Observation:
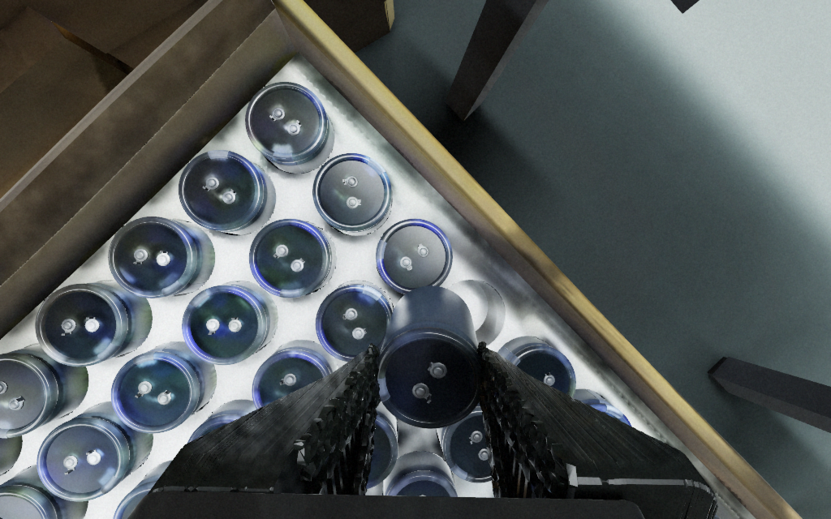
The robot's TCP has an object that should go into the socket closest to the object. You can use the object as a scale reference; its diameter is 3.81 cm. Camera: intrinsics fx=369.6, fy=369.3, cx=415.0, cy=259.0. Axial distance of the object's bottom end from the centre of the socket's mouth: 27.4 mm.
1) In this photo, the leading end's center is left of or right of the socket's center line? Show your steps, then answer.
Leading end at (431, 323), socket at (470, 315)
Gap along the axis ≈ 27.4 mm
Pushed straight in, it lands at (424, 314)
Its miss has a component of 45.7 px left
Scale that way ≈ 1.8 px/mm
Offset = 45.7 / 1.8 = 25.4 mm
Final answer: Left

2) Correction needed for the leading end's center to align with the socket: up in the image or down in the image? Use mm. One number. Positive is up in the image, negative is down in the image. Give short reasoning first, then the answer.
Leading end at (431, 323), socket at (470, 315)
Gap along the axis ≈ 27.4 mm
Pushed straight in, it lands at (424, 314)
Its miss has a component of 1.8 px up in the image
Scale that way ≈ 1.81 px/mm
Offset = 1.8 / 1.81 = 1.0 mm
Final answer: -1.0

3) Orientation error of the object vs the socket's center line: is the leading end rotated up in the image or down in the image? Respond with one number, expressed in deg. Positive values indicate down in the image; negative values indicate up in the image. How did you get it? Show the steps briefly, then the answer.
Leading end at (431, 323)
50 mm back along its center line: (429, 382)
If it were straight, that would be at (450, 350)
The difference has a component of 32.9 px down in the image
At about 2.93 px/mm, that's 32.9 / 2.93 = 11.2 mm
Its rear end leans asin(11.2 / 50) = 13° that way, so its leading end points up in the image
Final answer: -13

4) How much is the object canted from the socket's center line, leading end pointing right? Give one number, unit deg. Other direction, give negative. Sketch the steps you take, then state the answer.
Leading end at (431, 323)
50 mm back along its center line: (429, 382)
If it were straight, that would be at (450, 350)
The difference has a component of 20.9 px left
At about 2.91 px/mm, that's 20.9 / 2.91 = 7.2 mm
Its rear end leans asin(7.2 / 50) = 8° that way, so its leading end points right
Final answer: 8

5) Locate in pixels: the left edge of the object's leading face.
(391, 321)

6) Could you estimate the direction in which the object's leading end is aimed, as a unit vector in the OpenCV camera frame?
[0.06, -0.24, 0.97]

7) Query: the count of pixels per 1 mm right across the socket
1.8

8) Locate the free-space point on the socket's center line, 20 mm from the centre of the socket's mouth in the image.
(480, 321)
